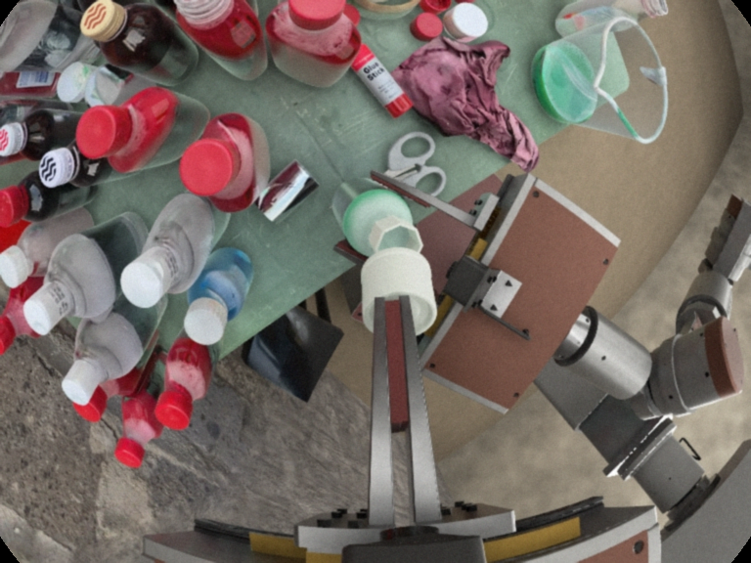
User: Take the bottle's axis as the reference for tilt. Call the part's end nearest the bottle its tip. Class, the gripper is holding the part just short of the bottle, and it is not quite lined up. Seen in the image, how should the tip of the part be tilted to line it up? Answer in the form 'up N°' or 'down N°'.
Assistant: down 18°

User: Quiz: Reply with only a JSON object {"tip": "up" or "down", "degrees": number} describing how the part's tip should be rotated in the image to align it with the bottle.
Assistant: {"tip": "down", "degrees": 18}

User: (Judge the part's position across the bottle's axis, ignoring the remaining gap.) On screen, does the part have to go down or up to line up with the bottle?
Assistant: Up

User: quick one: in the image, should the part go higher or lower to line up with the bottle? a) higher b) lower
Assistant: a

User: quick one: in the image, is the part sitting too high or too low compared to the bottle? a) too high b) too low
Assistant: b

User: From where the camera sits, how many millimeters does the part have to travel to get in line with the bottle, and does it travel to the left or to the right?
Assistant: 8.8 mm, to the right

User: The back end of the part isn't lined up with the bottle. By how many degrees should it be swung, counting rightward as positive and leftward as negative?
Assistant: +12°

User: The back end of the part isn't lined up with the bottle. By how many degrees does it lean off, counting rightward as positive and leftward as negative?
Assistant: -12°
